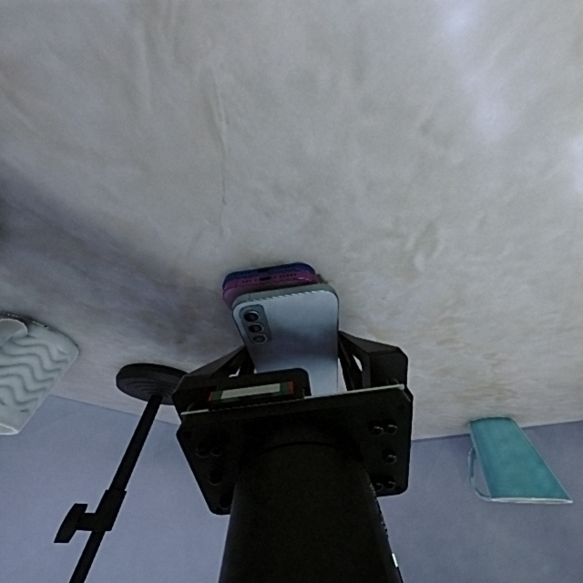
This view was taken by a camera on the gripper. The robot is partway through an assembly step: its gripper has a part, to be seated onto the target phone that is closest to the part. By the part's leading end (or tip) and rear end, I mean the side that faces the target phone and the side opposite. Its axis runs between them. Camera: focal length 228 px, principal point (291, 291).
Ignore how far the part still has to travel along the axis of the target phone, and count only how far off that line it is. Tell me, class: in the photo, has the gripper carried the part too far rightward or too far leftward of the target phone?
It has carried it too far rightward.
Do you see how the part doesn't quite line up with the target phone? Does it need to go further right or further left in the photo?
It needs to go further left.
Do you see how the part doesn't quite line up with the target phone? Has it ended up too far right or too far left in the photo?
It's ended up too far right.
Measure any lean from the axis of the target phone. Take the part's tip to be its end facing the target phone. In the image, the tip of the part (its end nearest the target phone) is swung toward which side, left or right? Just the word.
left
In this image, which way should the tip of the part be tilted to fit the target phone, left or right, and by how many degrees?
Right, 6 degrees
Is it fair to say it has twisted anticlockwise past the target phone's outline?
No
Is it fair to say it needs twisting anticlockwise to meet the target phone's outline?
Yes
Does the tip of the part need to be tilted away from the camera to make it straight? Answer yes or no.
no
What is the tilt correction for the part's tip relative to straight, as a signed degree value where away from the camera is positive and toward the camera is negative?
-6°
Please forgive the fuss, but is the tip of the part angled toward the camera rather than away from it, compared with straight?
No
